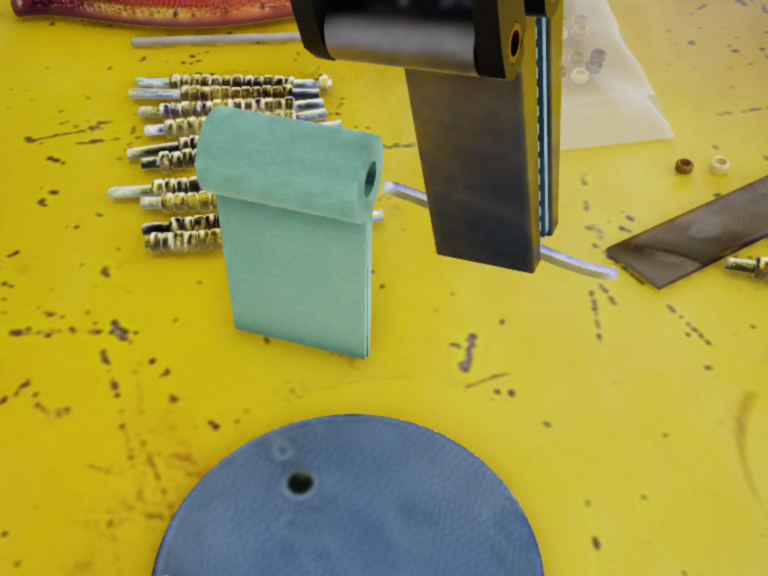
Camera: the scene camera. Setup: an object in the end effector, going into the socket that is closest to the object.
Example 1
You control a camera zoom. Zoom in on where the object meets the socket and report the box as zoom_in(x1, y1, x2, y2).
zoom_in(350, 130, 460, 240)
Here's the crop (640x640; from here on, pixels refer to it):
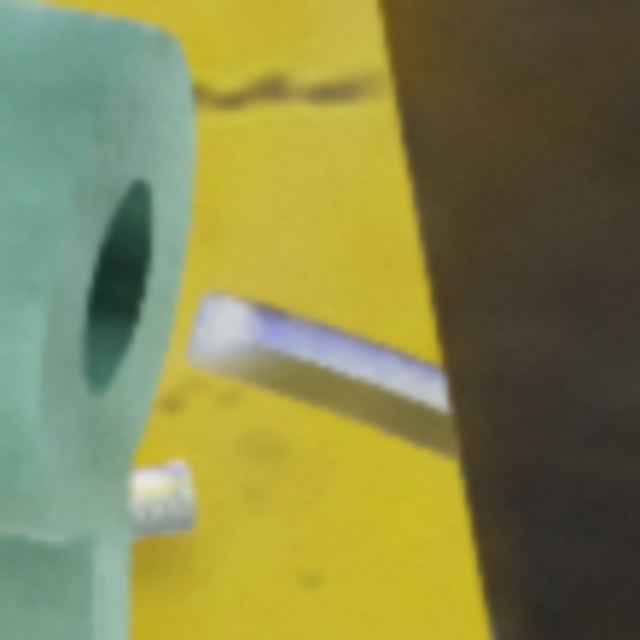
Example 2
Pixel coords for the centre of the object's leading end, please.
(190, 321)
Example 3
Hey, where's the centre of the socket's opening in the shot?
(118, 287)
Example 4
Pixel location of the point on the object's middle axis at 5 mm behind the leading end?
(303, 367)
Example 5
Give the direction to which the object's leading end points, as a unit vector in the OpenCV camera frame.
[-0.91, -0.39, 0.12]
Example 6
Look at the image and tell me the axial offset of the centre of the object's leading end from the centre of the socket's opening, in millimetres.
3
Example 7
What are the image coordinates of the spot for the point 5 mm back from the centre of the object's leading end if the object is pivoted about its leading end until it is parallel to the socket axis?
(308, 344)
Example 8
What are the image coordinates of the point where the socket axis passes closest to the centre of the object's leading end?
(186, 300)
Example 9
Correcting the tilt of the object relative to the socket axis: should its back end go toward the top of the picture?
yes
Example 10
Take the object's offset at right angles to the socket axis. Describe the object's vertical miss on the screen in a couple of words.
Too far down
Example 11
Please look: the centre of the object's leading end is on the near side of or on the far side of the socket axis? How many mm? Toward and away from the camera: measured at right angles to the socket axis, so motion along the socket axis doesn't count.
1 mm to the far side
